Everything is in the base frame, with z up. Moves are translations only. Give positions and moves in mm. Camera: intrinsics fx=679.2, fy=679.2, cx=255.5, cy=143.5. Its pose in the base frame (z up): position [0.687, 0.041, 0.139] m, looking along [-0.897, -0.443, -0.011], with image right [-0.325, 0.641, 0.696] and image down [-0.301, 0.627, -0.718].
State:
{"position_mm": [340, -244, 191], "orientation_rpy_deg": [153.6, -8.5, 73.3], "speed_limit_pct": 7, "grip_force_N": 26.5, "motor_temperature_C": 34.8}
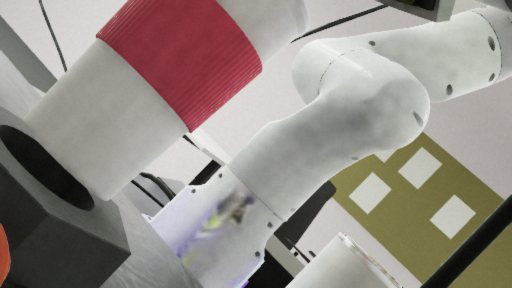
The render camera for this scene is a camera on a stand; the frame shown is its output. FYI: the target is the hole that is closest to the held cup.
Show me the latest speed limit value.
7%
